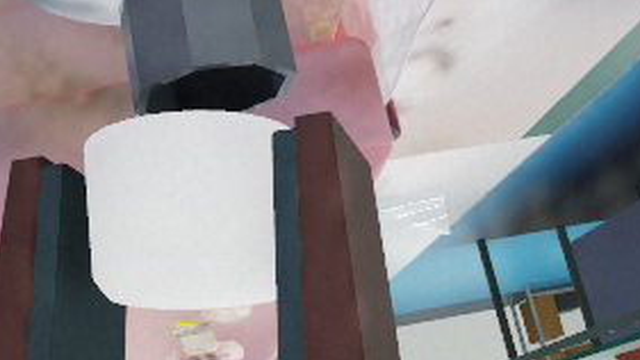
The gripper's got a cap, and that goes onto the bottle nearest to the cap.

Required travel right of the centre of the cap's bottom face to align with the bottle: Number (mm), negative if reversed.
+4

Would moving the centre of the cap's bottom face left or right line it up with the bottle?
Right

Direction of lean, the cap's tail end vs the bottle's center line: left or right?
Left

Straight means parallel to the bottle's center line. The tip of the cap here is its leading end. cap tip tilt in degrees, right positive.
8

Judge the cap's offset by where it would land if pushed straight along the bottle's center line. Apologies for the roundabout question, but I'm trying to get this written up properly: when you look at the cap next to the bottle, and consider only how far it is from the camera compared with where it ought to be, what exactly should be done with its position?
Move it farther from the camera

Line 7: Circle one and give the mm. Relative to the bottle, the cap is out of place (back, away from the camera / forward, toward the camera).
Forward, toward the camera, 5 mm
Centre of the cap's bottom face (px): (191, 147)
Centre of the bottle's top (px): (214, 94)
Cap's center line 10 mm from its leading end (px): (194, 222)
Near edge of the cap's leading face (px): (183, 110)
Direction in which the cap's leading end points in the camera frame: [-0.05, -0.92, 0.39]
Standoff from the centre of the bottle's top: 8 mm
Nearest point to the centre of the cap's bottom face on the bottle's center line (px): (225, 152)
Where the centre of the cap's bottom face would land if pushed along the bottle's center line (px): (181, 87)
